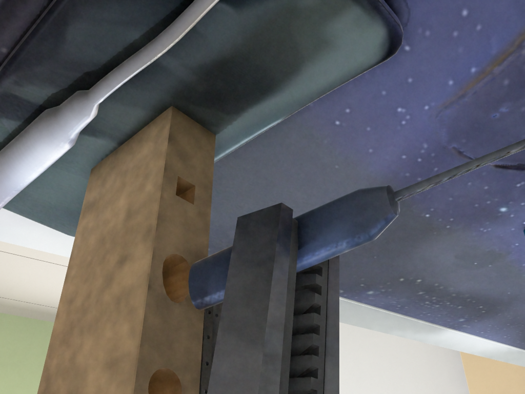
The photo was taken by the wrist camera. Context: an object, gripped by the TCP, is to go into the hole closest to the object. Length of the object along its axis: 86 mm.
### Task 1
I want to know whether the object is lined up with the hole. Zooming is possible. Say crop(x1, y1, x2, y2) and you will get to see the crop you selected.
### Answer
crop(40, 104, 330, 394)
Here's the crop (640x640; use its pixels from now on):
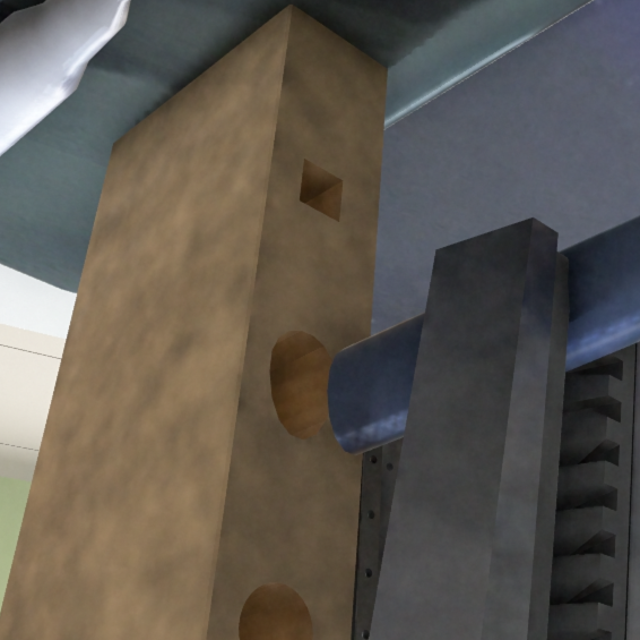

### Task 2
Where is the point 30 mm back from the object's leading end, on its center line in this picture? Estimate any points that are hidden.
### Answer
(558, 315)

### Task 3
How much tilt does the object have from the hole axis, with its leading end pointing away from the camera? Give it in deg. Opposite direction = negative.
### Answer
+1

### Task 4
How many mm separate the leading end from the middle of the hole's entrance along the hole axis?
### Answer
11 mm

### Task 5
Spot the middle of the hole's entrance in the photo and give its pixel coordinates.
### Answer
(302, 383)

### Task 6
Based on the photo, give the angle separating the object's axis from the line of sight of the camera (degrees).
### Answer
45°

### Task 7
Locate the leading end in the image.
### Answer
(350, 402)

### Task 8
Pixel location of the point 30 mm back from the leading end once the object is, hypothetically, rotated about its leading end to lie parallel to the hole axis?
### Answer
(559, 312)

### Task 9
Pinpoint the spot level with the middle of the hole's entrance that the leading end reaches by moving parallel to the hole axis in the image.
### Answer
(288, 429)

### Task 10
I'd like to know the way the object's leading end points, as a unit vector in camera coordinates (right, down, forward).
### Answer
[-0.73, 0.38, 0.56]

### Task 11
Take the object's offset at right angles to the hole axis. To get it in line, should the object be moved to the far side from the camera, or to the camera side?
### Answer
To the far side from the camera, 5 mm.

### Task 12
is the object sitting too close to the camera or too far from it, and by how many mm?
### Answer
too close to the camera, 5 mm
